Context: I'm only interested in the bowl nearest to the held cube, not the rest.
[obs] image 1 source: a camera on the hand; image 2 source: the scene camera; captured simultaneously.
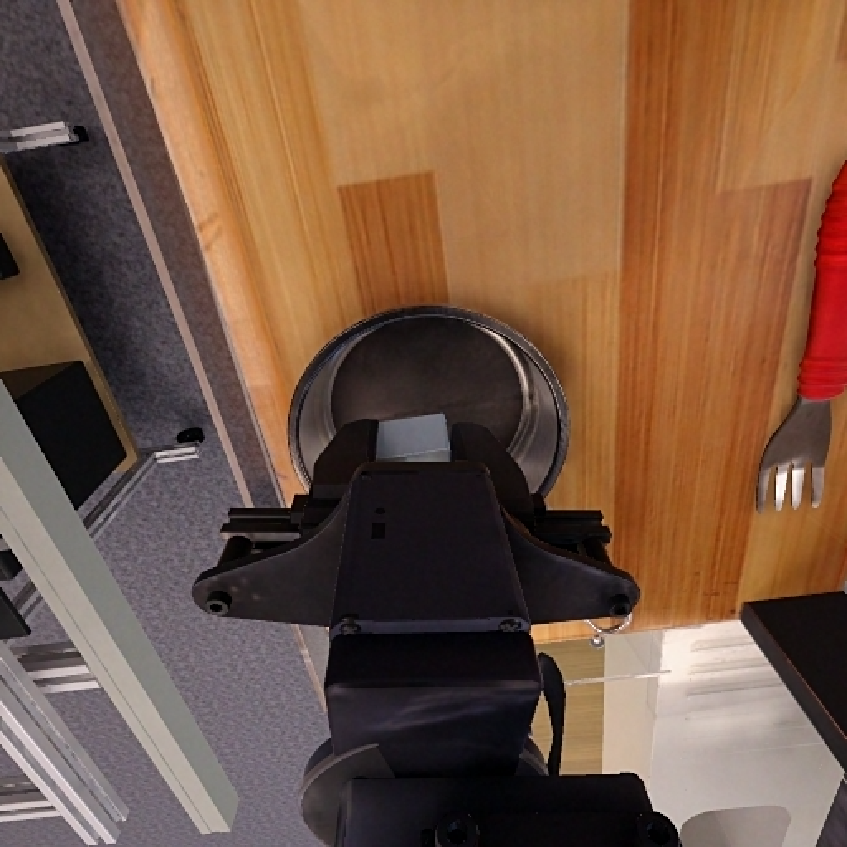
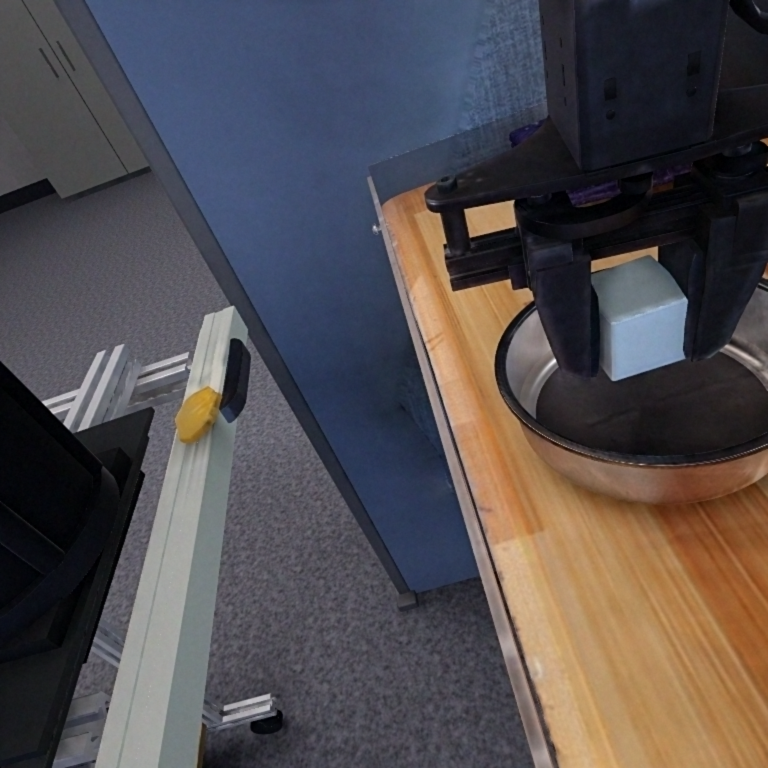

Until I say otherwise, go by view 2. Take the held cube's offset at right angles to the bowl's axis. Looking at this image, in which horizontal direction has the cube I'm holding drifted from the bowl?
To the left.

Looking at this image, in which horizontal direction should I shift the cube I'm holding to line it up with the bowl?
To the right.

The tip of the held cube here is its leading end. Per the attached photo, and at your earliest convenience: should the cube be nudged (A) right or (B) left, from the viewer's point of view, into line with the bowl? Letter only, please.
A

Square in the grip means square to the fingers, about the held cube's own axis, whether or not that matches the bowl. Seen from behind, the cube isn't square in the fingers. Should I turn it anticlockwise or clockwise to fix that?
clockwise

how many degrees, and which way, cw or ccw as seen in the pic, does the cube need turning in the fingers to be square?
11° cw

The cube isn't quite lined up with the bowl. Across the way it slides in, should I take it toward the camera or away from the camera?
away

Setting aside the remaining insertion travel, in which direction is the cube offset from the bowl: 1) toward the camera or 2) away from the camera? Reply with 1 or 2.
1
